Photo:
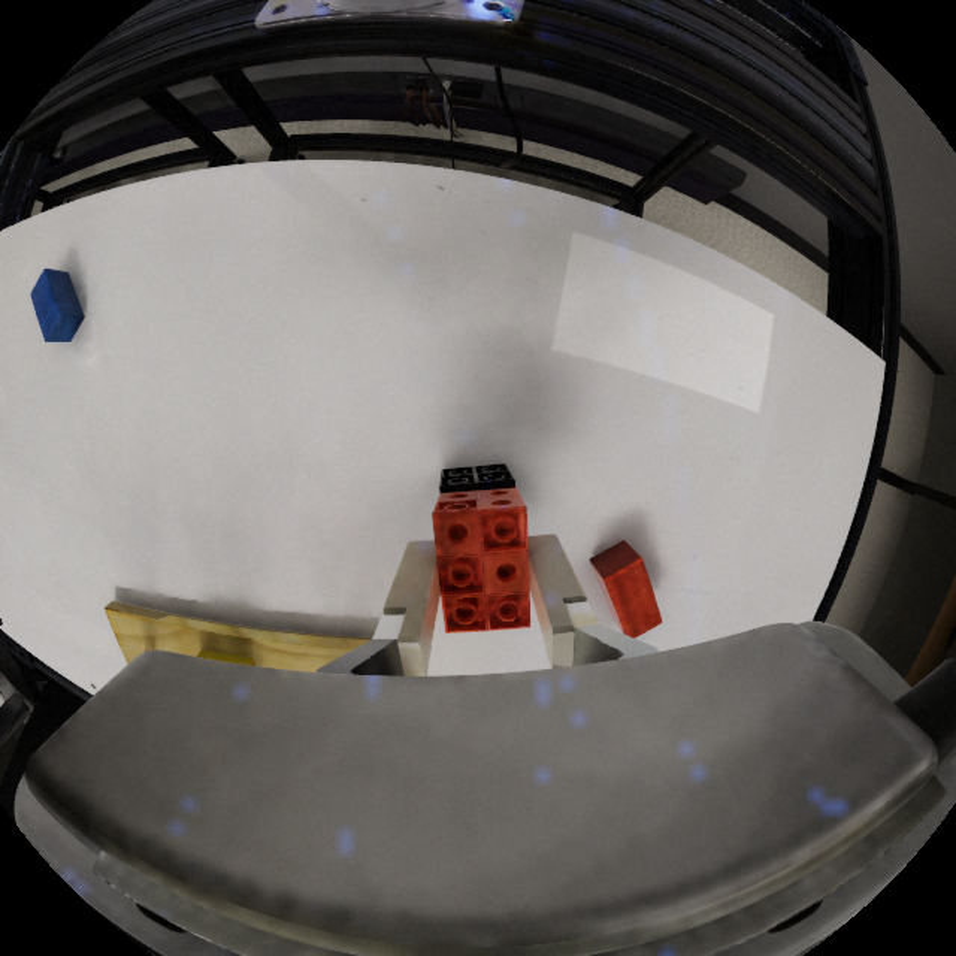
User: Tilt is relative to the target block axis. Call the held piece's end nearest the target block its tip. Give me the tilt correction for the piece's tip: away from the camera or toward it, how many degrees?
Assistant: Toward the camera, 5°
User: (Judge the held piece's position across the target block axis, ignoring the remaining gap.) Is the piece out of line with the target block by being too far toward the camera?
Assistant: No
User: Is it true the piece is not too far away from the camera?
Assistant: No
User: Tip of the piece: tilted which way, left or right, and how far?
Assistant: 3° to the right
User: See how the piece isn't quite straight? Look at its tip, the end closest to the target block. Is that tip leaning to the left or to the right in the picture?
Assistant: Right
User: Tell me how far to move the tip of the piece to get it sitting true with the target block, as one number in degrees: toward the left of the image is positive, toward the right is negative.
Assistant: 3°
